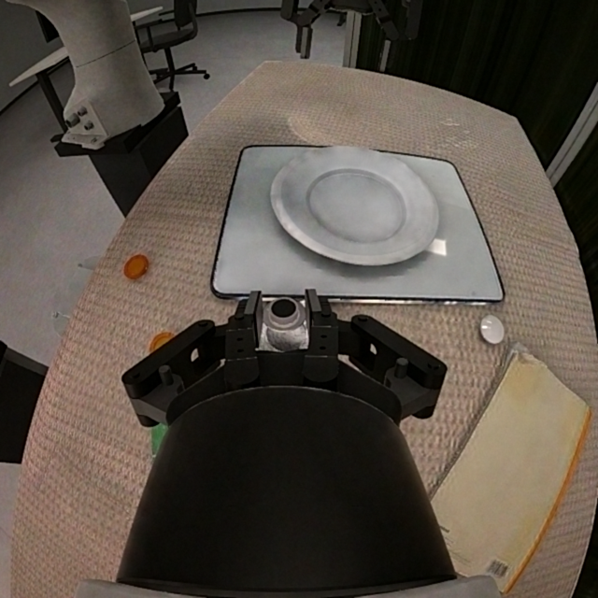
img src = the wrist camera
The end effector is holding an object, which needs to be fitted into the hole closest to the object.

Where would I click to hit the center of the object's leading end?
[284, 318]

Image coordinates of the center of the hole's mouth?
[286, 332]

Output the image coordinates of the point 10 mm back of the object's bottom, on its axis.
[283, 308]

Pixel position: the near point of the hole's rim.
[288, 351]

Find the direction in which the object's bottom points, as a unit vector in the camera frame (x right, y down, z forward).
[0.02, 0.69, 0.72]

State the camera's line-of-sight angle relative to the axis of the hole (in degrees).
20°

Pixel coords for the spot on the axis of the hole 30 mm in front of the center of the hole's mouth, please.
[284, 317]

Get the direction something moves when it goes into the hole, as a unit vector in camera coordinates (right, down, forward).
[-0.01, 0.45, 0.89]

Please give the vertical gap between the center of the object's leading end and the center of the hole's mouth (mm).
28.7 mm

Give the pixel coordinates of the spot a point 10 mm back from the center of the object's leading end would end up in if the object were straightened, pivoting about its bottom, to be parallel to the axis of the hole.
[283, 312]

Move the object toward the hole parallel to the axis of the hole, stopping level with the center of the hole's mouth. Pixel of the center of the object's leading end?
[285, 333]

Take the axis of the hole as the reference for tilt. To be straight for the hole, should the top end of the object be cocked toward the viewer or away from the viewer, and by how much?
Toward the viewer, 17°
